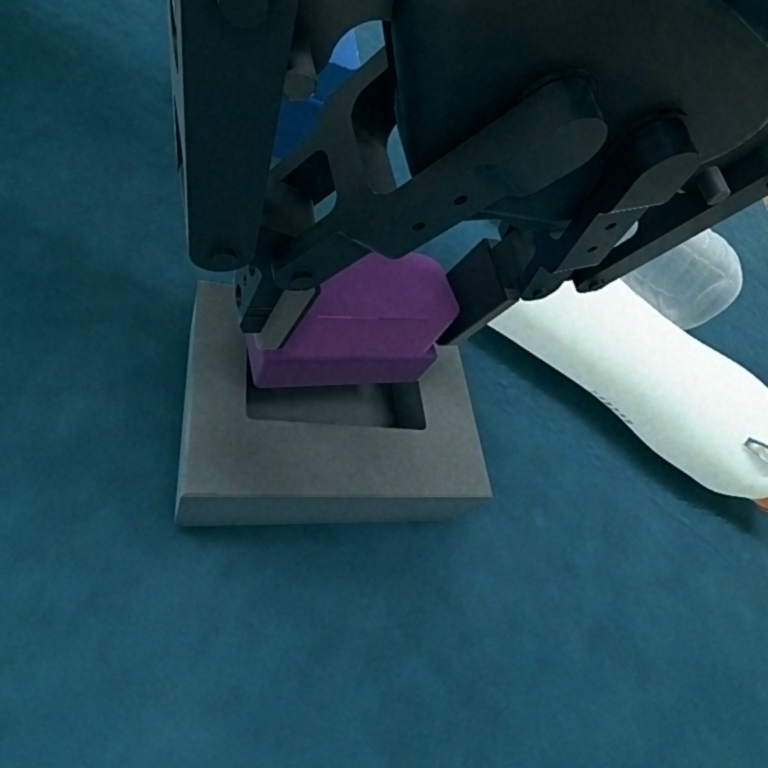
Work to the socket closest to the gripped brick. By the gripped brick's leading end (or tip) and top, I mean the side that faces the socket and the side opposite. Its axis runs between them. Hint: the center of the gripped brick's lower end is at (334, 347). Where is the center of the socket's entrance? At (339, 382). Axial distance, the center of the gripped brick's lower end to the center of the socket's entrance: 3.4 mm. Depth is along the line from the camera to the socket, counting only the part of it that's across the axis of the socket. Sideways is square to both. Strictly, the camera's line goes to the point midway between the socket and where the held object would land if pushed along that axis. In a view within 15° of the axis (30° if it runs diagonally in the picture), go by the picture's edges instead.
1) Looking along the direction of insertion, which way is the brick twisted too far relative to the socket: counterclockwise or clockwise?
counterclockwise

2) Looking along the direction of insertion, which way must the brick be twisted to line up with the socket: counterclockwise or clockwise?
clockwise

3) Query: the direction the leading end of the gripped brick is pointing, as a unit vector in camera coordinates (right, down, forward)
[-0.41, 0.49, 0.77]

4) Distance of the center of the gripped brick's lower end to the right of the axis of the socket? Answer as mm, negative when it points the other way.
-8.6

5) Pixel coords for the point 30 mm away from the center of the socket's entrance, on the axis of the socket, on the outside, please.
(369, 337)

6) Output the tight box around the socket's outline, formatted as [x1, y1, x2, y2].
[245, 331, 427, 430]

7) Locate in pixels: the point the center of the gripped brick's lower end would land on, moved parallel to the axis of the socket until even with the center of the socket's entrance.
(331, 352)

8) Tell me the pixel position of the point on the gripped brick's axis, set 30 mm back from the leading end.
(364, 298)

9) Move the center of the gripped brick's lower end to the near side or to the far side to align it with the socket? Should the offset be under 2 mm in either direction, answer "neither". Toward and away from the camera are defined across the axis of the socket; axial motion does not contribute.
near side

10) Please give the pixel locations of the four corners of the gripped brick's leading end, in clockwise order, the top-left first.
(240, 310), (396, 315), (419, 381), (254, 388)
